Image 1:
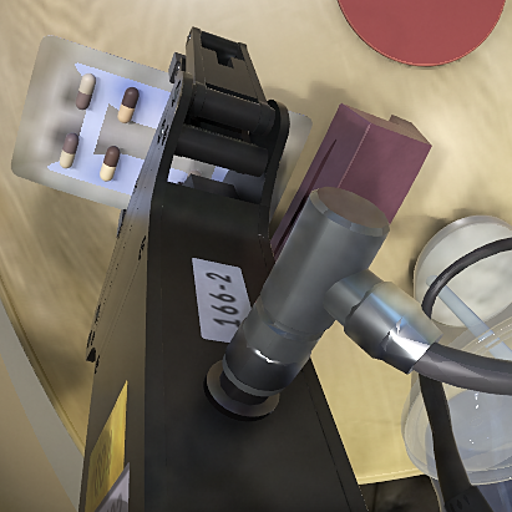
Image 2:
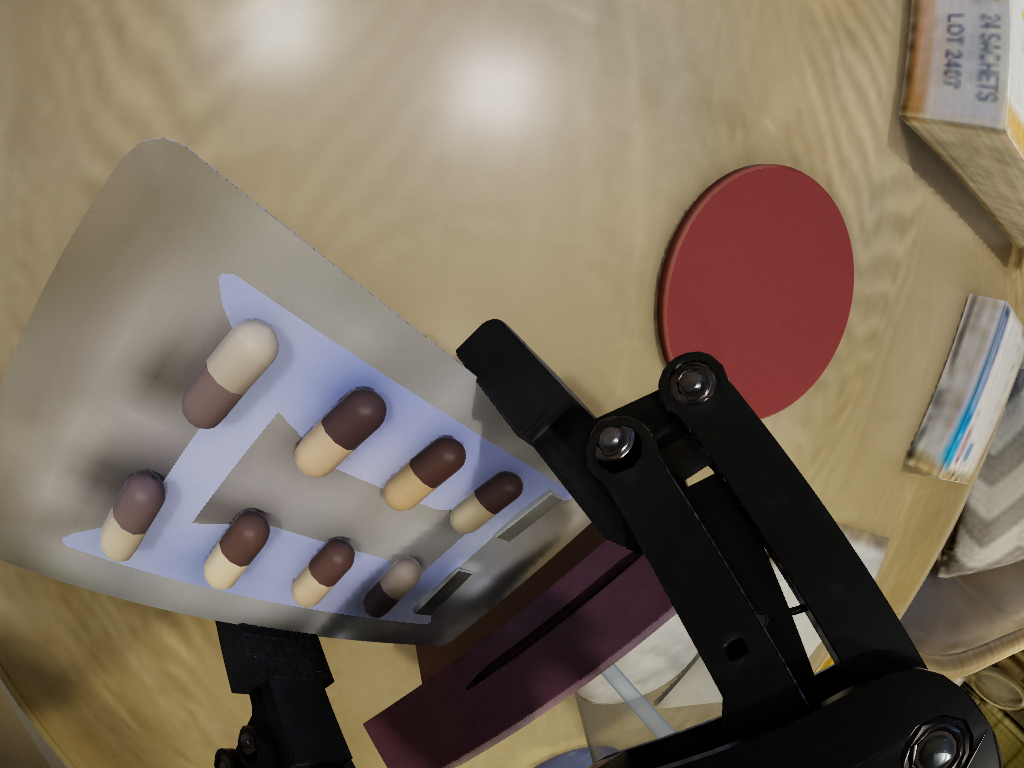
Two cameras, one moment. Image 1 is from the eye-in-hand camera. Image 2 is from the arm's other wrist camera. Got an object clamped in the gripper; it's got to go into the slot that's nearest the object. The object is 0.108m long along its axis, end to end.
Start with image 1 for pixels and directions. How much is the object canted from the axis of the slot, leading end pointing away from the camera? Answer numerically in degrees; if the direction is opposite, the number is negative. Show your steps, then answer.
Leading end at [287, 184]
50 mm back along its center line: [169, 152]
If it were straight, that would be at [173, 151]
The difference has a component of 4.4 px away from the camera
At about 0.72 px/mm, that's 4.4 / 0.72 = 6.1 mm
Its rear end leans asin(6.1 / 50) = 7° that way, so its leading end points towards the camera
Final answer: -7

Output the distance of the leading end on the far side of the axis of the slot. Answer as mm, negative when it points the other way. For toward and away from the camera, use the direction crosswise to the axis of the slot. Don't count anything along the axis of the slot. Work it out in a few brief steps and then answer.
Image 1: leading end at [287, 184], slot at [301, 205]
Image 2: leading end at [532, 574], slot at [555, 619]
Let g be the gap along the axis, d the offset away from image 1's camera, and s the offset downward in image 1
s ≈ -6.9 mm
In image 1 it looks 7.6 mm out along the axis: 0.84 g + 0.55 d + 0.01 s = 7.6
In image 2 it looks 4.9 mm out along the axis: 0.33 g + 0.78 d + 0.53 s = 4.9
Solving: g = 2.7 mm, d = 9.8 mm
Final answer: 9.8

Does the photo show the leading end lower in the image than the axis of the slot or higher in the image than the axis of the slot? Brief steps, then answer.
Leading end at [287, 184], slot at [301, 205]
Gap along the axis ≈ 2.9 mm
Pushed straight in, it lands at [293, 185]
Its miss has a component of 17.2 px up in the image
Scale that way ≈ 2.49 px/mm
Offset = 17.2 / 2.49 = 6.9 mm
Final answer: higher

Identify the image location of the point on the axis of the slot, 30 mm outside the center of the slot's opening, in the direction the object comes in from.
[233, 188]

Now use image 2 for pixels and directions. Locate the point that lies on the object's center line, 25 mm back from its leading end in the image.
[471, 559]

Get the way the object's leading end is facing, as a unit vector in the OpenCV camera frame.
[0.51, 0.42, 0.75]

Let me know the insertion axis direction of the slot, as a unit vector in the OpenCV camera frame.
[0.41, 0.39, 0.82]

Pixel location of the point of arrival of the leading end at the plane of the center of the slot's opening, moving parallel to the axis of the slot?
[536, 575]
